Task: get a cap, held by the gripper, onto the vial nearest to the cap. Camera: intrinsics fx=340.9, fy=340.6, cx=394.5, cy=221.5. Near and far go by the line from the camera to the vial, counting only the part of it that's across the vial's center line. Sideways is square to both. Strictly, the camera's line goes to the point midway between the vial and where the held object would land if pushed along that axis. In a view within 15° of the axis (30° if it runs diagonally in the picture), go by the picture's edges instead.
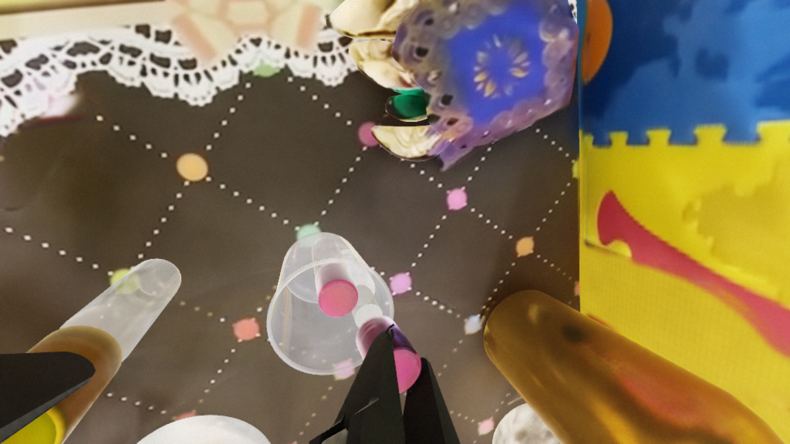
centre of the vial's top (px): (368, 317)
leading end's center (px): (377, 336)
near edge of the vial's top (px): (363, 305)
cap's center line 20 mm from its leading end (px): (394, 365)
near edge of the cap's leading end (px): (369, 318)
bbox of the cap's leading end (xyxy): [355, 315, 398, 356]
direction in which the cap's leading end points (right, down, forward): [-0.33, -0.16, 0.93]

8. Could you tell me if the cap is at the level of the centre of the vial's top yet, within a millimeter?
no
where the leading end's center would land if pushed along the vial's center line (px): (367, 313)
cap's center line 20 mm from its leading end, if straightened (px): (391, 368)

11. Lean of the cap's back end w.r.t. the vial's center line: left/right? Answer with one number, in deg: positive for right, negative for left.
4

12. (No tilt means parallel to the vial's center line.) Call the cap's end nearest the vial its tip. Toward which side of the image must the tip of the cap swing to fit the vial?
Right

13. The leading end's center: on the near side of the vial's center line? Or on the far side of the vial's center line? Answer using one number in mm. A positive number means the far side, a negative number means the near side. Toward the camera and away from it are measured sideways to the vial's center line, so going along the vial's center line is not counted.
-2

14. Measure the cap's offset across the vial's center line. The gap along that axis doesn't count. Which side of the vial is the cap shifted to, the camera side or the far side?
The camera side, 2 mm.
